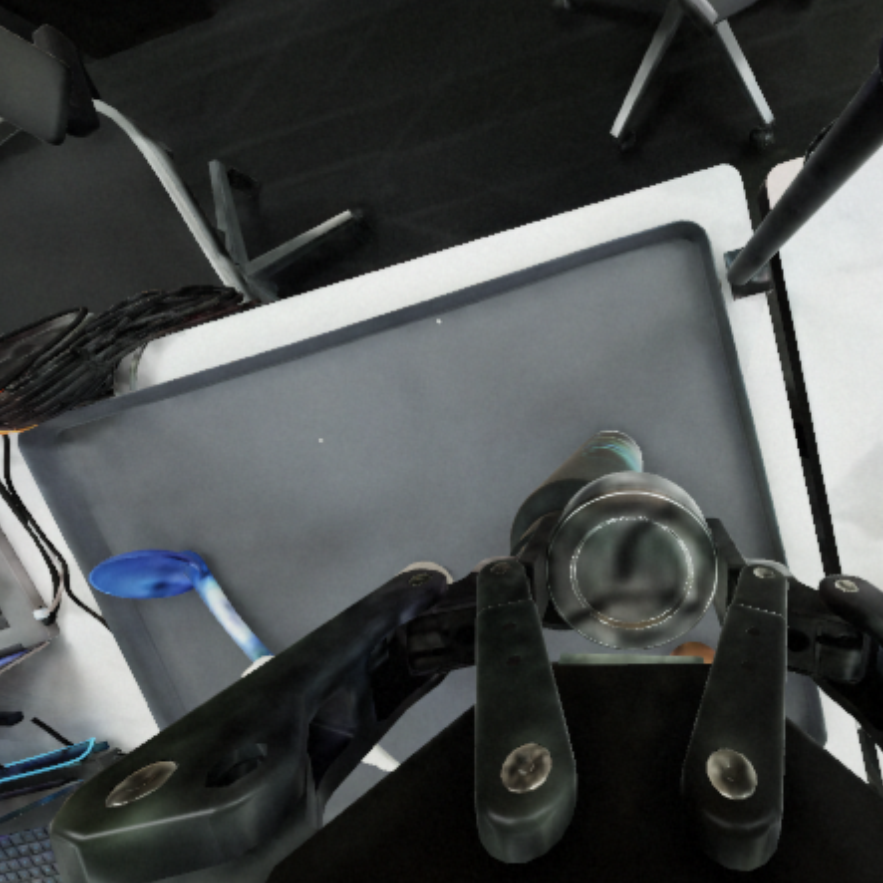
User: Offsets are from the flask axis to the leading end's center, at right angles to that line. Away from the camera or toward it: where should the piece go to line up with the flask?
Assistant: Away from it
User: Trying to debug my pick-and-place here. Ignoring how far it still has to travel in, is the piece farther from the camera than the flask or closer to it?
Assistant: Closer
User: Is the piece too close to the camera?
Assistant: Yes.
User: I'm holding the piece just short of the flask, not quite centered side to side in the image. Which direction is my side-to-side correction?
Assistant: Leftward.
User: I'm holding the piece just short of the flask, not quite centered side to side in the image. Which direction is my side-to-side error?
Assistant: Rightward.
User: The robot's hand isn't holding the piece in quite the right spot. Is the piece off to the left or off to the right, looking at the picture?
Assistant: It's off to the right.
